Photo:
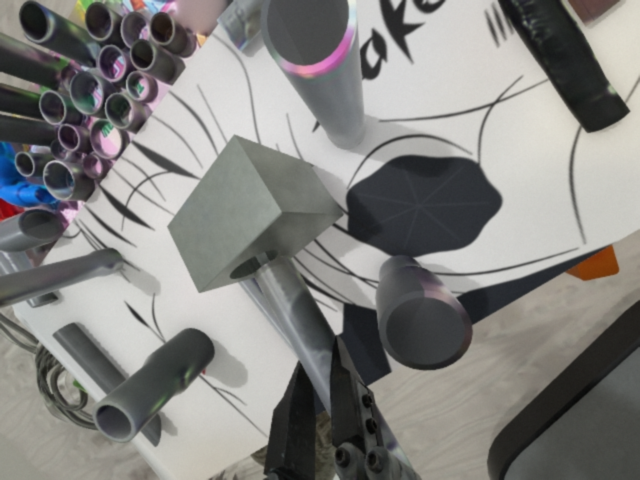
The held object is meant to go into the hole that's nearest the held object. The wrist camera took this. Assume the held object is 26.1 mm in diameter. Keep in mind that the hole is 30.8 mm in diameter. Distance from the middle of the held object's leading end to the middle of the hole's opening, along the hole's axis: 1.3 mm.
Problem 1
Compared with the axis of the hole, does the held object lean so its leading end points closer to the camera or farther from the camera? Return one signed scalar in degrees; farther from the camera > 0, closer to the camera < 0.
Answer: -1

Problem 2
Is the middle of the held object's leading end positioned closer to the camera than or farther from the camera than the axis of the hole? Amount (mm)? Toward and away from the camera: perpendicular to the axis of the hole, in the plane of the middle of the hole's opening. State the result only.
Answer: 17.1 mm farther

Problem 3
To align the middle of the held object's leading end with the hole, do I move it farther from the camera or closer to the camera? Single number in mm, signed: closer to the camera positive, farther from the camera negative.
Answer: +17.1
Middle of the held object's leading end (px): (271, 265)
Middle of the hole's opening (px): (255, 264)
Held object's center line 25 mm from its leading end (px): (290, 299)
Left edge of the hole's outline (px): (230, 278)
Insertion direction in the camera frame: [-0.52, -0.82, 0.22]
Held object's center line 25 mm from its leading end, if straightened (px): (290, 298)
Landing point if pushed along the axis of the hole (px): (271, 264)
